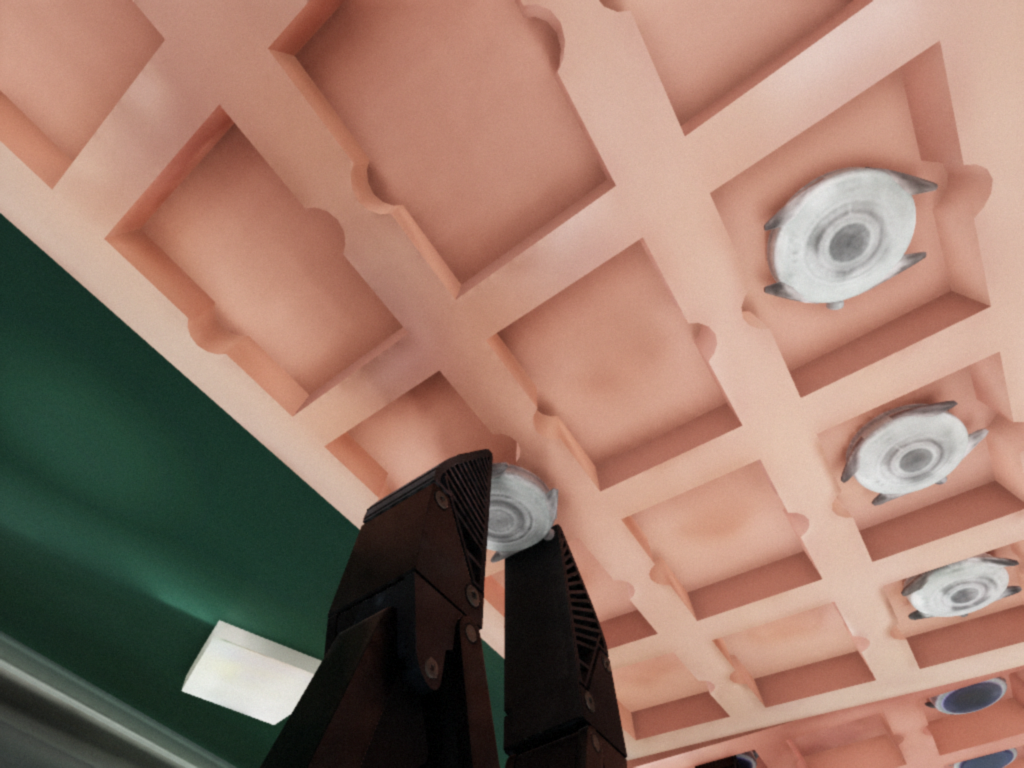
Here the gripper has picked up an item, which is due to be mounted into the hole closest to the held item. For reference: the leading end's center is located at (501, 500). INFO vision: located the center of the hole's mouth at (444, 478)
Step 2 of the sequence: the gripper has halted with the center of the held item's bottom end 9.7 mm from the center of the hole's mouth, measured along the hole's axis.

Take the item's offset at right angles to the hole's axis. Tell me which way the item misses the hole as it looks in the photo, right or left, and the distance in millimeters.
Right, 24 millimeters

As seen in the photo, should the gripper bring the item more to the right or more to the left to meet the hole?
It should bring it more to the left.

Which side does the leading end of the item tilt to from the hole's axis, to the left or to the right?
Right

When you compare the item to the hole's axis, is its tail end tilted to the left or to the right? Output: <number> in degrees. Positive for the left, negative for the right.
+4

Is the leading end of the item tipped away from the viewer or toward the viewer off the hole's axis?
Toward
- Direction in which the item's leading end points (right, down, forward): [0.10, -0.51, 0.86]
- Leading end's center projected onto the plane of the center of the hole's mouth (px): (502, 484)
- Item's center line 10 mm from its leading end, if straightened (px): (500, 519)
